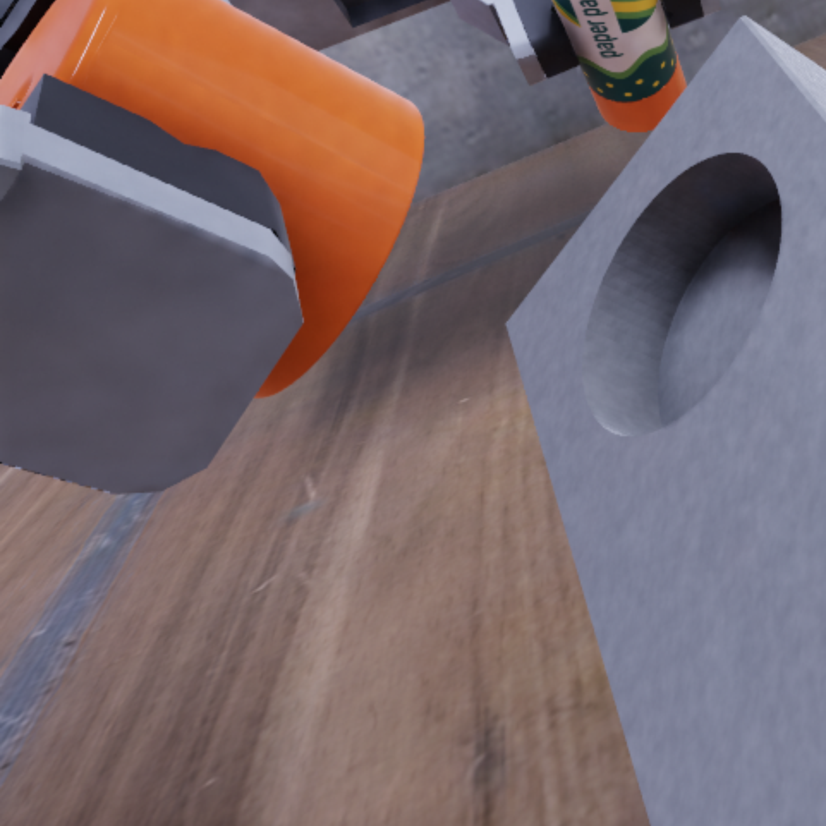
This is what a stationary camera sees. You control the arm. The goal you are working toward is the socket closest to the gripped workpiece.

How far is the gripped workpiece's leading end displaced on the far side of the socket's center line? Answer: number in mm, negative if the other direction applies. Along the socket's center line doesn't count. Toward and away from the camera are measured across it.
-5.3
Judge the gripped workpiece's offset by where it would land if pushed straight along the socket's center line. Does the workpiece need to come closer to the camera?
No.
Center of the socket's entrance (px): (676, 288)
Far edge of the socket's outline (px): (610, 262)
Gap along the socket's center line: 34.5 mm
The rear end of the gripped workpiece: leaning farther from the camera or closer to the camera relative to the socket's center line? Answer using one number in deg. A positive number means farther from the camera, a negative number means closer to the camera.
-1
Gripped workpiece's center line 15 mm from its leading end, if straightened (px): (141, 162)
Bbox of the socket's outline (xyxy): [582, 152, 782, 435]
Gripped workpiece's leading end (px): (327, 243)
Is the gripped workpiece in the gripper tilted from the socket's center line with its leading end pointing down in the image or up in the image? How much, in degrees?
1 deg down
